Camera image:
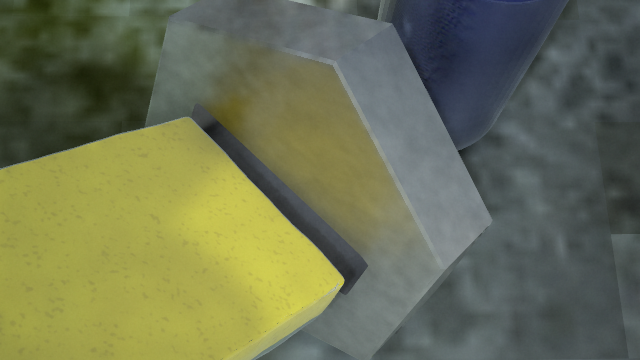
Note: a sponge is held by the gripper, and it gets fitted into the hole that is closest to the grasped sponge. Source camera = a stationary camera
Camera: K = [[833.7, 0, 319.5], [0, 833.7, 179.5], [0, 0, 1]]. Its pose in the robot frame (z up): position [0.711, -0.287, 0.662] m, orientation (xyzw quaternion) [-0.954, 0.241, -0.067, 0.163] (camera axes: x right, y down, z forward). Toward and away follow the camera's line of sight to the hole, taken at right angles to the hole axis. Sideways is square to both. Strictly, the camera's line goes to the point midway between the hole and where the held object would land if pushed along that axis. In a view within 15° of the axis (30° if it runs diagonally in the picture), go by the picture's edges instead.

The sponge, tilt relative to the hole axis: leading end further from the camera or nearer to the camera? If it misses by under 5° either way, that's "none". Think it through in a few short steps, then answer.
If it were straight, the sponge would be seen about 58° from end-on
It's seen about 44° from end-on
Its back end leans 58 - 44 = 14° nearer to the camera, so its leading end points further from the camera
=> Further
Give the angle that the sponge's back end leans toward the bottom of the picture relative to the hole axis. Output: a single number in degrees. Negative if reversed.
-9
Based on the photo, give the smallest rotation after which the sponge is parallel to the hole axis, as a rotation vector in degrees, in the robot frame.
[6, -15, 4]
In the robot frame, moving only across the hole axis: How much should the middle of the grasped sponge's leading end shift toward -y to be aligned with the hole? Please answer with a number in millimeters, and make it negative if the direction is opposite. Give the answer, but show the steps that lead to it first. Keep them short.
Move toward the bottom of the picture ≈ -0.5 mm, along [0.18, -0.95, -0.26]
Move further from the camera ≈ -1.6 mm, along [-0.42, 0.16, -0.89]
y: -0.5 × -0.95 + -1.6 × 0.16 = 0.2 mm
=> -0.2
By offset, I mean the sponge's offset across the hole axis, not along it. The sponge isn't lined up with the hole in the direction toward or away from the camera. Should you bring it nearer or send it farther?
Nearer
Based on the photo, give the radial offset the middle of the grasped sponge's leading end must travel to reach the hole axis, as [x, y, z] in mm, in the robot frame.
[0.6, 0.2, 1.5]
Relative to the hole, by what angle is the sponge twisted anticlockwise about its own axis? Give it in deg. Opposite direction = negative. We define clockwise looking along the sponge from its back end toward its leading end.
1
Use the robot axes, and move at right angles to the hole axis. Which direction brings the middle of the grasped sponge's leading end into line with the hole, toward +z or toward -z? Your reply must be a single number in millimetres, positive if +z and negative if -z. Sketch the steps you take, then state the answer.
Move toward the bottom of the picture ≈ -0.5 mm, along [0.18, -0.95, -0.26]
Move further from the camera ≈ -1.6 mm, along [-0.42, 0.16, -0.89]
z: -0.5 × -0.26 + -1.6 × -0.89 = 1.6 mm
=> 1.6
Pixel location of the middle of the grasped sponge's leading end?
(253, 214)
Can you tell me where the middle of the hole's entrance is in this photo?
(270, 199)
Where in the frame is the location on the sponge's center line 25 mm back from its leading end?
(195, 240)
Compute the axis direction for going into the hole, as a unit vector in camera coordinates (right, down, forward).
[0.63, -0.49, 0.60]
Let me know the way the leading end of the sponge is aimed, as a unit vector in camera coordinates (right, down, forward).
[0.57, -0.26, 0.78]
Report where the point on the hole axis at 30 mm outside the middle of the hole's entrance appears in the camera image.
(199, 253)
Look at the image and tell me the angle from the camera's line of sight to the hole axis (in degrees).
56
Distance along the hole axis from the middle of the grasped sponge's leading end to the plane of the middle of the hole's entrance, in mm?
7.3 mm
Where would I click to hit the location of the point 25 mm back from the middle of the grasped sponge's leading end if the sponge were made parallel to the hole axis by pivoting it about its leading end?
(192, 260)
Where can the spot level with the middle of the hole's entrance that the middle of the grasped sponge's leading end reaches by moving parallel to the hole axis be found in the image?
(269, 202)
